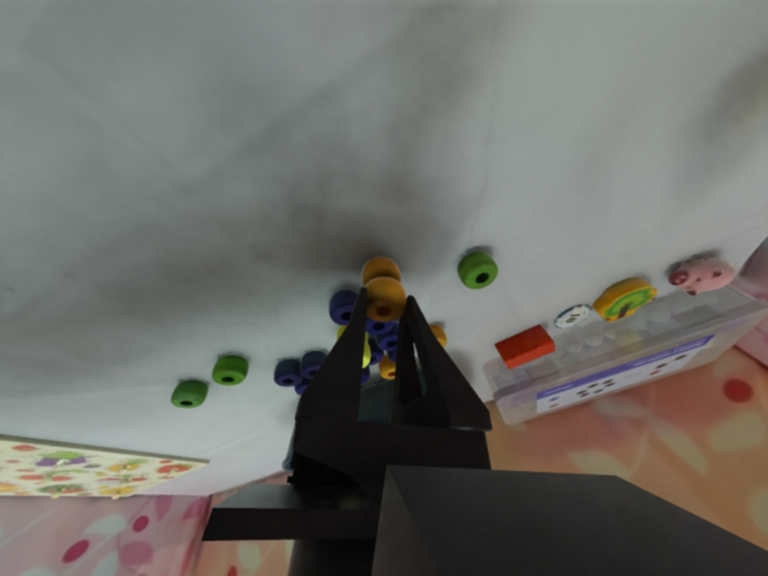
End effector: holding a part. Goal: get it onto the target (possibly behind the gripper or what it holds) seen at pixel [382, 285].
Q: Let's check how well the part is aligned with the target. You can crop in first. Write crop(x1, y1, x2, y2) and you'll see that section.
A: crop(340, 220, 440, 320)
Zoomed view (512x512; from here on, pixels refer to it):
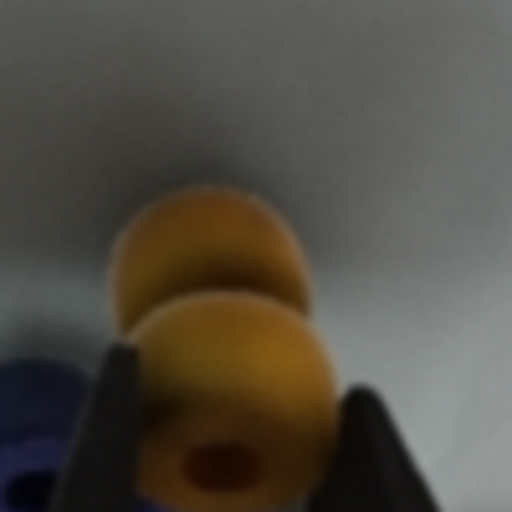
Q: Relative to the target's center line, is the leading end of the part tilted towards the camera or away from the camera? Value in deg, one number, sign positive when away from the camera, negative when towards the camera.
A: -3.7
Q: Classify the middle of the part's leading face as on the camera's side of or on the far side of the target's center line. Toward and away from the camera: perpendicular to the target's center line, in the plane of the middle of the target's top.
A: Camera's side
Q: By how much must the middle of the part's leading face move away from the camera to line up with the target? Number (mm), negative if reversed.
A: 4.5
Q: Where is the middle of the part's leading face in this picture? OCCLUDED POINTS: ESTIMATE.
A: (225, 353)
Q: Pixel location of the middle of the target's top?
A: (219, 335)
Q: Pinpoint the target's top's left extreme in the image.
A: (130, 356)
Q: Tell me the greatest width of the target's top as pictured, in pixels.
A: 181 px
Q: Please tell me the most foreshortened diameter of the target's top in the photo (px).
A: 131 px
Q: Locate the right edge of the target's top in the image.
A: (308, 314)
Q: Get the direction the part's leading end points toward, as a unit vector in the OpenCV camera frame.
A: [0.01, -0.75, 0.66]
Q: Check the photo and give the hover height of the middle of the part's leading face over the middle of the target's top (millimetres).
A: 8.3 mm
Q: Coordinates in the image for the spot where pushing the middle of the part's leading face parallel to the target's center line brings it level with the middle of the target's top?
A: (215, 311)
